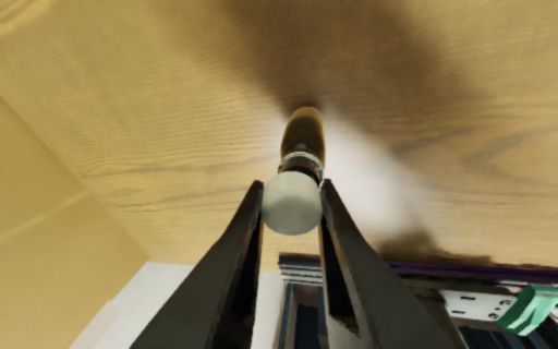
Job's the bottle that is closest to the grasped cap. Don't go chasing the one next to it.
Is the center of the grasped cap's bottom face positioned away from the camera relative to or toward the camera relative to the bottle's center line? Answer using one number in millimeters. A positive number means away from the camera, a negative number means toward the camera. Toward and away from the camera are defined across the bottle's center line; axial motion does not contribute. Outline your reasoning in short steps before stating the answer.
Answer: Leading end at x=291, y=194, bottle at x=298, y=185
Gap along the axis ≈ 8.6 mm
Pushed straight on, it lands at x=293, y=185
Its miss has a component of 1.3 px away from the camera
Scale that way ≈ 1.41 px/mm
Offset = 1.3 / 1.41 = 0.9 mm
Final answer: 0.9

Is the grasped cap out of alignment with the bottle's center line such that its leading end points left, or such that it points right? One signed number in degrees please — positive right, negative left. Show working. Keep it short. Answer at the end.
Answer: Leading end at x=291, y=194
10 mm back along its center line: x=291, y=207
If it were straight, that would be at x=288, y=207
The difference has a component of 3.0 px right
At about 2.06 px/mm, that's 3.0 / 2.06 = 1.5 mm
Its rear end leans asin(1.5 / 10) = 9° that way, so its leading end points left
Final answer: -9

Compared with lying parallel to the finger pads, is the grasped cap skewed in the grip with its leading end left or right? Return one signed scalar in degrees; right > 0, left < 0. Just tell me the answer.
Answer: 0

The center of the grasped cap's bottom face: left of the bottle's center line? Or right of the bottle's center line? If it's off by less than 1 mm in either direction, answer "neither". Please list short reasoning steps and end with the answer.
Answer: Leading end at x=291, y=194, bottle at x=298, y=185
Gap along the axis ≈ 8.6 mm
Pushed straight on, it lands at x=293, y=185
Its miss has a component of 4.8 px left
Scale that way ≈ 1.74 px/mm
Offset = 4.8 / 1.74 = 2.8 mm
Final answer: Left

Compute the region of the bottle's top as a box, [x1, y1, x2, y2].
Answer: [277, 166, 319, 201]

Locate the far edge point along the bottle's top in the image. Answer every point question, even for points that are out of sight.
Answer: x=294, y=201

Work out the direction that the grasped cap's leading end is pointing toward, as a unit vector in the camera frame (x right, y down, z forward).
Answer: [0.05, -0.54, 0.84]

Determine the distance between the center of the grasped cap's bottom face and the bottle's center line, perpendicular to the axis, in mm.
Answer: 2.9 mm
